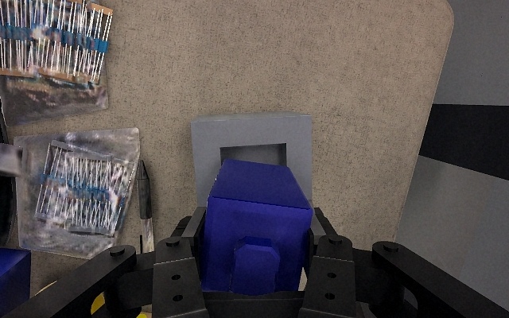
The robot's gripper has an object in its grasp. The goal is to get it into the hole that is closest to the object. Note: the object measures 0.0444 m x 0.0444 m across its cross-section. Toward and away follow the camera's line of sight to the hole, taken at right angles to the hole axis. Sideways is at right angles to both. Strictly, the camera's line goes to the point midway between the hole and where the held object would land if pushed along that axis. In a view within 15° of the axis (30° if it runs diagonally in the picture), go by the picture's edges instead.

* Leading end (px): (252, 193)
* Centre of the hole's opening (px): (254, 177)
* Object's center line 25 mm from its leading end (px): (252, 206)
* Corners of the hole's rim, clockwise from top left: (219, 147), (286, 142), (288, 205), (224, 211)
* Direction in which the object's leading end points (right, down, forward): [-0.01, -0.20, 0.98]
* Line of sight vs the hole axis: 17°
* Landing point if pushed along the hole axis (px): (249, 184)

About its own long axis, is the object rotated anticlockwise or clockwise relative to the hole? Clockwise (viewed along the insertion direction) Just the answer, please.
Clockwise

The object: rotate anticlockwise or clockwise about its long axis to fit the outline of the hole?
Anticlockwise

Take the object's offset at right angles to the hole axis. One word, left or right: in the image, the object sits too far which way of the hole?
left

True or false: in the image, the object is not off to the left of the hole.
False

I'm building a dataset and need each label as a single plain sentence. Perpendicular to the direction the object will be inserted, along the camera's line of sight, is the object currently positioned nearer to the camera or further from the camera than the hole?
It is positioned further from the camera.

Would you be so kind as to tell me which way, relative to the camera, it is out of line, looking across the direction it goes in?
Away from the camera

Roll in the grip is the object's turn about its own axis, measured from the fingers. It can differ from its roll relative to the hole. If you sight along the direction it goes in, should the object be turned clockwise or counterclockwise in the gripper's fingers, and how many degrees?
Counterclockwise, 9 degrees

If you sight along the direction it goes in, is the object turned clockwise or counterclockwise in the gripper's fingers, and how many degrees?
Clockwise, 9 degrees

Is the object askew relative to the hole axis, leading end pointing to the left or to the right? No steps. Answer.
Right
